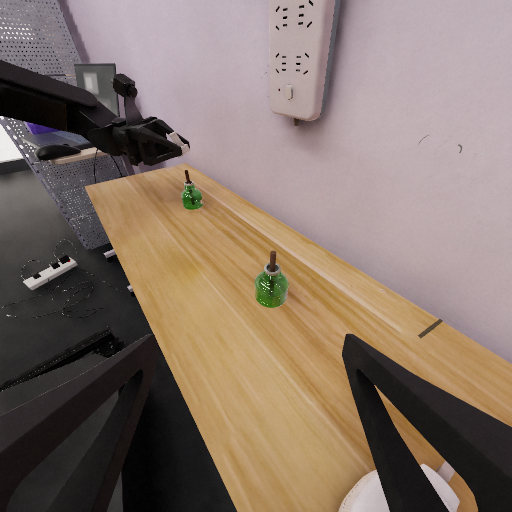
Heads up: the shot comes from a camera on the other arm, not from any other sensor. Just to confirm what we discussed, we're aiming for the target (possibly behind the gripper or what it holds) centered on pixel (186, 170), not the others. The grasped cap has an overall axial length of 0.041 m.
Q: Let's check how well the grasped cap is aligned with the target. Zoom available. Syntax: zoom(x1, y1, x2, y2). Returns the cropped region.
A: zoom(130, 110, 230, 210)
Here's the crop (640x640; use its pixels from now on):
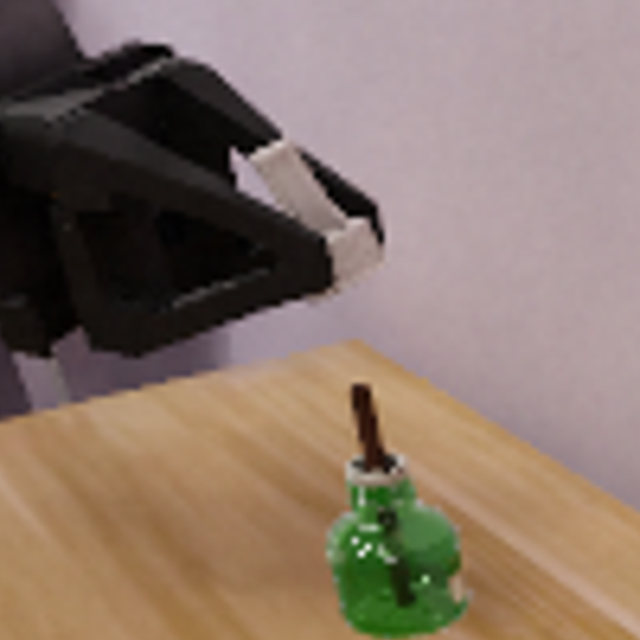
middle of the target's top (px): (359, 387)
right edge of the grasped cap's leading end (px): (389, 259)
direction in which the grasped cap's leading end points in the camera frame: [0.39, 0.71, 0.58]
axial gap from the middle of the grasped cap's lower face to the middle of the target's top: 31.2 mm
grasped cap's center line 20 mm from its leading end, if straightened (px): (334, 213)
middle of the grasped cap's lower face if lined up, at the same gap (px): (337, 287)

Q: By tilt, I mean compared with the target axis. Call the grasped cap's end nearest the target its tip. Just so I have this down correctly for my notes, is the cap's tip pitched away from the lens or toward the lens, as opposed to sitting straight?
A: Toward

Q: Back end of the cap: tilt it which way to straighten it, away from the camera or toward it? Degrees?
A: Toward the camera, 9°

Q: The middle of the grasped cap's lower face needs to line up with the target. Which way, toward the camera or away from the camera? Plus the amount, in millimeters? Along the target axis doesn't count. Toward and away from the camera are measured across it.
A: Unclear from this view: probably between 16.0 mm toward and 8.0 mm away. I'd look again from closer, or from another side.

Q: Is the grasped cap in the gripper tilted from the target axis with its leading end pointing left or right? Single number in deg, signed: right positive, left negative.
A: 21

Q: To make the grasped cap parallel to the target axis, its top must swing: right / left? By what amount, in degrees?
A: 21° right
